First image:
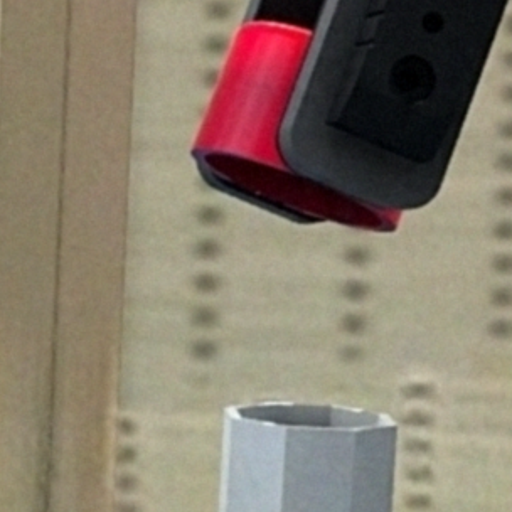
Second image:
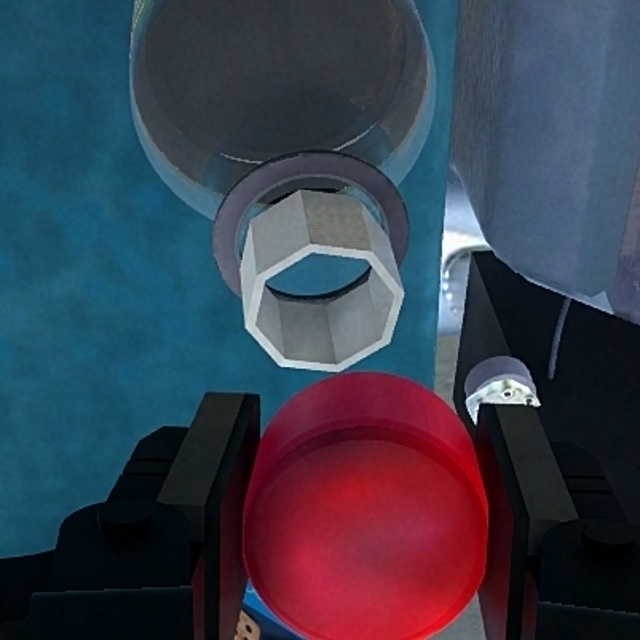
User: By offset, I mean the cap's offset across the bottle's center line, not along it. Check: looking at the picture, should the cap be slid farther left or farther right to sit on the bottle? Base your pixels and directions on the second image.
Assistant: Farther left
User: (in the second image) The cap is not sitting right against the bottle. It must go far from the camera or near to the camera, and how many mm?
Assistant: Near to the camera, by 5.5 mm.
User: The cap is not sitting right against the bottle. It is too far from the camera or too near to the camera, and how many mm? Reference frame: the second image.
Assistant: Too far from the camera, by 5.5 mm.
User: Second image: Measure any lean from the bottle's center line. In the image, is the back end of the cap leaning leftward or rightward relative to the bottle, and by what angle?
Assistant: Leftward, 4°
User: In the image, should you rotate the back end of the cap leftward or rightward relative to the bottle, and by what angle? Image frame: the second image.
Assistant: Rightward, 4°
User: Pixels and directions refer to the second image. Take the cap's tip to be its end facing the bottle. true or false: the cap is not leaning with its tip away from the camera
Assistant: false
